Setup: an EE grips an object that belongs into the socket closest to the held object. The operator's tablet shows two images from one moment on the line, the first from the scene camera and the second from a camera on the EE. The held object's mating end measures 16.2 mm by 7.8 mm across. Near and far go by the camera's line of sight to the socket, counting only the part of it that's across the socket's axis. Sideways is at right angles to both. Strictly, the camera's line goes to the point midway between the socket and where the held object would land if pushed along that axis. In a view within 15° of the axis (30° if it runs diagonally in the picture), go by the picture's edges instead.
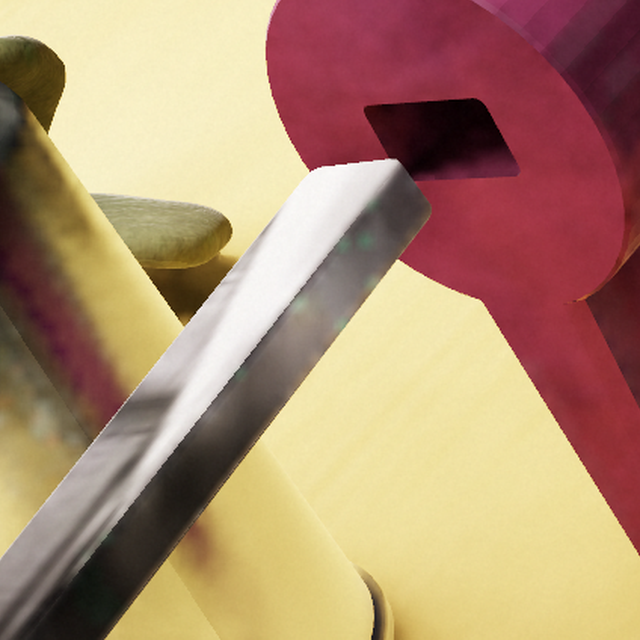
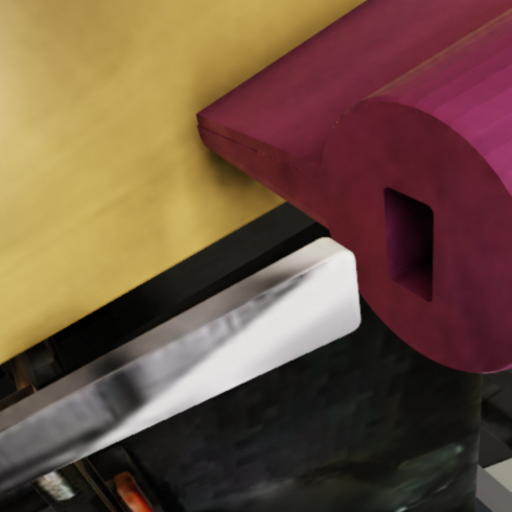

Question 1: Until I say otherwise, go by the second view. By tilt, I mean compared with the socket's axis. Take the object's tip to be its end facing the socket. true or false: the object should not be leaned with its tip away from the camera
false
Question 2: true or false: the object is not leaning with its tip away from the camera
true
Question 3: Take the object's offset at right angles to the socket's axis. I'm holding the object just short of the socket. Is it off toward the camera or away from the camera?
It's off toward the camera.
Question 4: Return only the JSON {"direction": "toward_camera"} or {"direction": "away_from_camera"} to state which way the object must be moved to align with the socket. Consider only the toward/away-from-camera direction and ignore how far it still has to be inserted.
{"direction": "away_from_camera"}
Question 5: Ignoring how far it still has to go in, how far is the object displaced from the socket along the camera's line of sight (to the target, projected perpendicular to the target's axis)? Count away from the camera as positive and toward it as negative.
-2 mm
